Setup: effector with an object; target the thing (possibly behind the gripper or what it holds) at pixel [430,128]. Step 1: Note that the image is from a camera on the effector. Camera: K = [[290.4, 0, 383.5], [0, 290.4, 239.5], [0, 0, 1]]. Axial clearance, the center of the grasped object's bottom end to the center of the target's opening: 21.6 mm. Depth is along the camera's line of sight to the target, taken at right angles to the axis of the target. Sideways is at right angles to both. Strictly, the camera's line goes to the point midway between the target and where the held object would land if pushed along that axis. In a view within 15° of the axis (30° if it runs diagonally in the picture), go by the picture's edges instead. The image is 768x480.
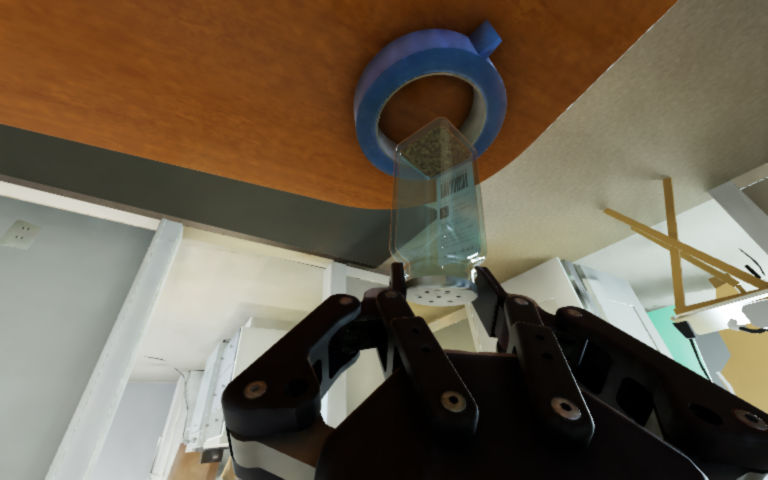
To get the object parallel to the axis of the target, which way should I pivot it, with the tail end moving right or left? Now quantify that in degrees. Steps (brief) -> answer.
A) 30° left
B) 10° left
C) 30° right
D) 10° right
Leading end at (435, 148)
50 mm back along its center line: (436, 208)
If it were straight, that would be at (450, 202)
The difference has a component of 15.0 px left
At about 1.7 px/mm, that's 15.0 / 1.7 = 8.8 mm
Its tail end leans asin(8.8 / 50) = 10° that way, so its leading end points right
So: D
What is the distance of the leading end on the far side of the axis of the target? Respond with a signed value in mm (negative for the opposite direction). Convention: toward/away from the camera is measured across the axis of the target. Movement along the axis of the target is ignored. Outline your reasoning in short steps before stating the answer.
Leading end at (435, 148), target at (430, 128)
Gap along the axis ≈ 21.6 mm
Pushed straight in, it lands at (430, 128)
Its miss has a component of 0.7 px away from the camera
Scale that way ≈ 1.14 px/mm
Offset = 0.7 / 1.14 = 0.6 mm
So: 0.6
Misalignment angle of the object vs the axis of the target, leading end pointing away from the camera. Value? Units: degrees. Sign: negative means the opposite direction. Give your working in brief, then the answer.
If it were straight, the object would be seen about 41° from end-on
It's seen about 45° from end-on
Its tail end leans 45 - 41 = 4° away from the camera, so its leading end points toward the camera
So: -4
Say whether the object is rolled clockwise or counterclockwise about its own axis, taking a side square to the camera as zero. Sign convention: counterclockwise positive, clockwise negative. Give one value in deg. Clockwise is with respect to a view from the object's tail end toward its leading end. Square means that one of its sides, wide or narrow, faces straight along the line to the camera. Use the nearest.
36
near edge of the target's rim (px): (416, 78)
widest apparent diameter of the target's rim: 110 px
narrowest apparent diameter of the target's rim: 87 px
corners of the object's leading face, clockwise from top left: (392, 146), (442, 112), (478, 149), (429, 175)
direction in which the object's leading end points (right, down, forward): [0.06, -0.89, 0.45]
